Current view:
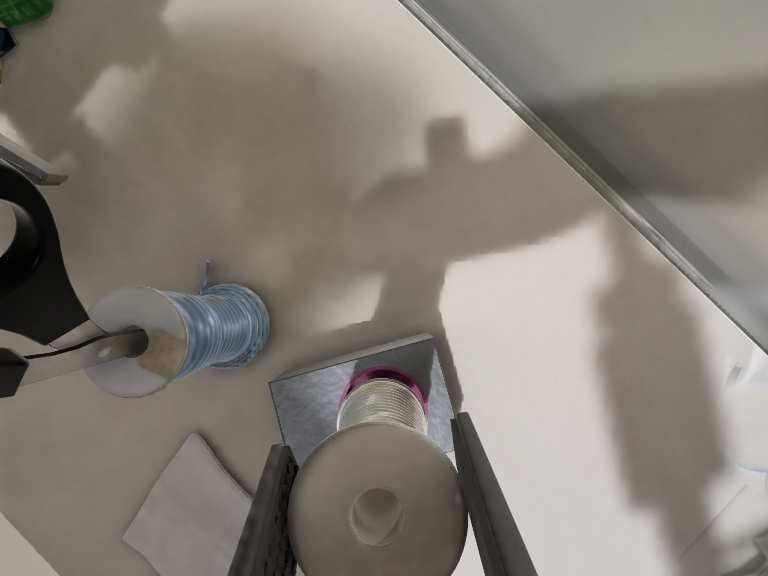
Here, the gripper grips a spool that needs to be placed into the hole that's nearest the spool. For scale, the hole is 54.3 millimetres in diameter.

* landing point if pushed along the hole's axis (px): (382,409)
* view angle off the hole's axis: 17°
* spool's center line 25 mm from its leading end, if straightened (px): (381,441)
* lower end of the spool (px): (382,424)
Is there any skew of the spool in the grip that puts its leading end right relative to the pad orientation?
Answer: no
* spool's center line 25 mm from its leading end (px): (381,436)
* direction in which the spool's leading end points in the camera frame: [0.01, 0.12, 0.99]
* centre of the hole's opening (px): (383,410)
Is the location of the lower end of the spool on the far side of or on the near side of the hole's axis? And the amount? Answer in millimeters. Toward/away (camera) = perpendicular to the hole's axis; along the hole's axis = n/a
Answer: 0.5 mm to the near side
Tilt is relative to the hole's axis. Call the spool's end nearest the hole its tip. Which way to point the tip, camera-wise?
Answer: Toward the camera.
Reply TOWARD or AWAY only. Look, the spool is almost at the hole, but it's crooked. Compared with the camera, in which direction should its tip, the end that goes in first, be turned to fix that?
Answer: TOWARD
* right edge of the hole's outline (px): (424,411)
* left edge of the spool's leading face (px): (337,422)
